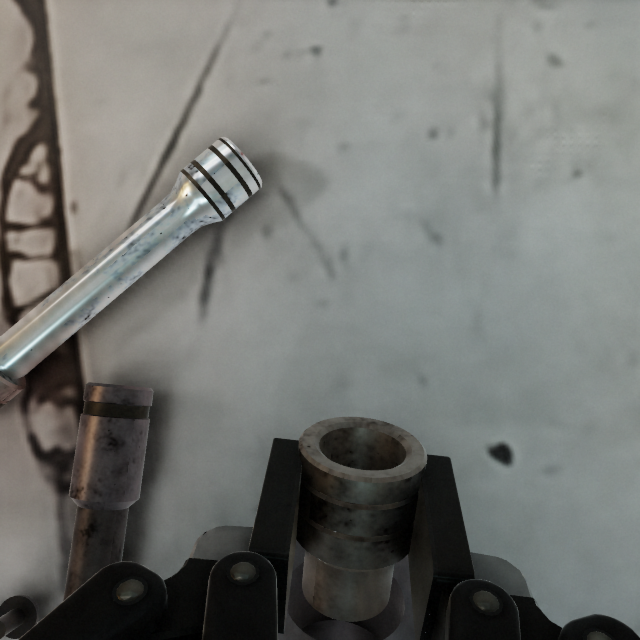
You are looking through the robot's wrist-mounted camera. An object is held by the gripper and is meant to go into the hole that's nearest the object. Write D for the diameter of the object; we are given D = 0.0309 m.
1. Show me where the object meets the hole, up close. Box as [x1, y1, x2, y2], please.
[200, 360, 480, 640]
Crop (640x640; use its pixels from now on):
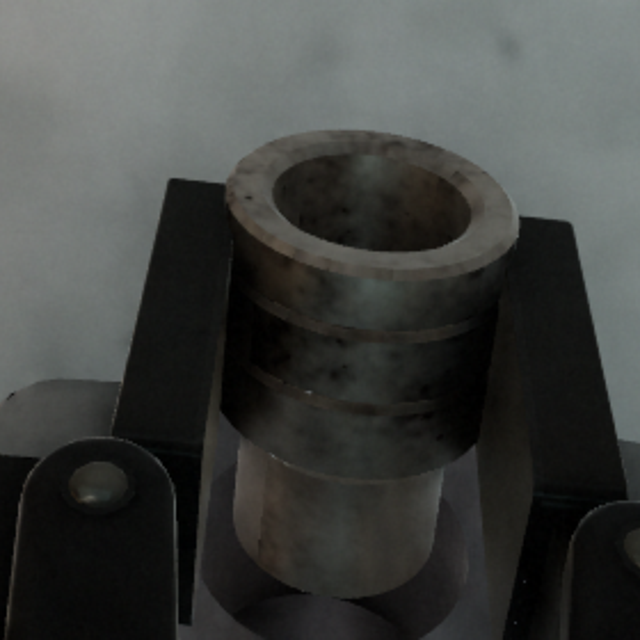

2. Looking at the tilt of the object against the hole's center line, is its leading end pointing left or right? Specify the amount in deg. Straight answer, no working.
left, 0.7°

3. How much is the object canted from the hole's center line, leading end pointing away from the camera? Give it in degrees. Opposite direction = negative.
-3.0

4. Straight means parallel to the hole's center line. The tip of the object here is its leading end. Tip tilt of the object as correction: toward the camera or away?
As correction, the tip should be tilted 3.0° away from the camera.

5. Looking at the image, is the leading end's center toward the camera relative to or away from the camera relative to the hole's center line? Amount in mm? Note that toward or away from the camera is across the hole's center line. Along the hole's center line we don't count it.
toward, 0.4 mm
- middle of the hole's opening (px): [329, 539]
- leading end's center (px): [332, 524]
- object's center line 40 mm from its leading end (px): [370, 213]
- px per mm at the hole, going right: 8.7
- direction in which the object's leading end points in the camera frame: [-0.09, 0.95, 0.29]
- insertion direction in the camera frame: [-0.07, 0.94, 0.34]
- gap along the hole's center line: 2.6 mm
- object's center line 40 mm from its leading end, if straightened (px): [364, 223]
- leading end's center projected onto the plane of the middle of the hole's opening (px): [330, 542]
